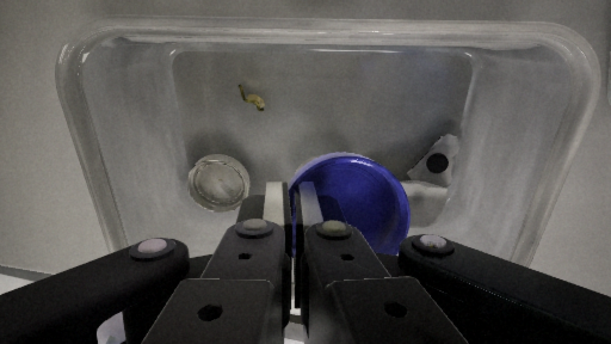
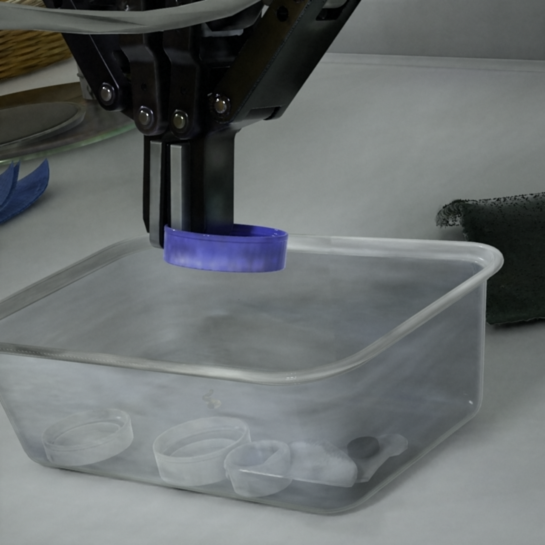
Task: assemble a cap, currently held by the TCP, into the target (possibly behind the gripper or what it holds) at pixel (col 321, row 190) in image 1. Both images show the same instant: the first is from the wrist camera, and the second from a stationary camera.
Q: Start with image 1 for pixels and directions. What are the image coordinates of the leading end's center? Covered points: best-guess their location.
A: (340, 210)

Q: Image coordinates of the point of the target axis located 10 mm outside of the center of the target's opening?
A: (321, 205)

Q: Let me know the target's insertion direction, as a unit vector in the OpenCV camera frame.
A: [0.02, -0.48, 0.88]

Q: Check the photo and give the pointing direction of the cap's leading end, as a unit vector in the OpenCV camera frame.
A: [-0.07, -0.19, 0.98]

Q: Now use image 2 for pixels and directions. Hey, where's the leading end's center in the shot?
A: (224, 264)

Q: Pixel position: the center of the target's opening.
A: (219, 291)

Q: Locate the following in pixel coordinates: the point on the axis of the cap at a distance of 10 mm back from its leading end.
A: (226, 233)

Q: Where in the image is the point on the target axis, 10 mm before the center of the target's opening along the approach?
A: (213, 263)

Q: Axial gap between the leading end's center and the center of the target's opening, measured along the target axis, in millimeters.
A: 10.5 mm

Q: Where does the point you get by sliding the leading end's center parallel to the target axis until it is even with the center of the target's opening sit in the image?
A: (230, 294)

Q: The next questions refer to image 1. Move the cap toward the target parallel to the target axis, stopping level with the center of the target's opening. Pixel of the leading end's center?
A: (338, 193)

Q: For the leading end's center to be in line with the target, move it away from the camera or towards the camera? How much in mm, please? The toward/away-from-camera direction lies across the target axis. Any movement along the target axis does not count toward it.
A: 2.0 mm towards

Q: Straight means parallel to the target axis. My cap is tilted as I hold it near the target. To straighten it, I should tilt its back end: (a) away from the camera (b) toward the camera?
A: a

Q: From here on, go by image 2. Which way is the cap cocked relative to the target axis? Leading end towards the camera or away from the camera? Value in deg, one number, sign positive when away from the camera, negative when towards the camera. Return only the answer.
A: -9

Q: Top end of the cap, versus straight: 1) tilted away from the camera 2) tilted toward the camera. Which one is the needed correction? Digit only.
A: 2

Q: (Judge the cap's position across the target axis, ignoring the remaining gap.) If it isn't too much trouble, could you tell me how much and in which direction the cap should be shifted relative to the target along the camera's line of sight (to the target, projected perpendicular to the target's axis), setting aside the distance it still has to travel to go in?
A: 5.2 mm away from the camera
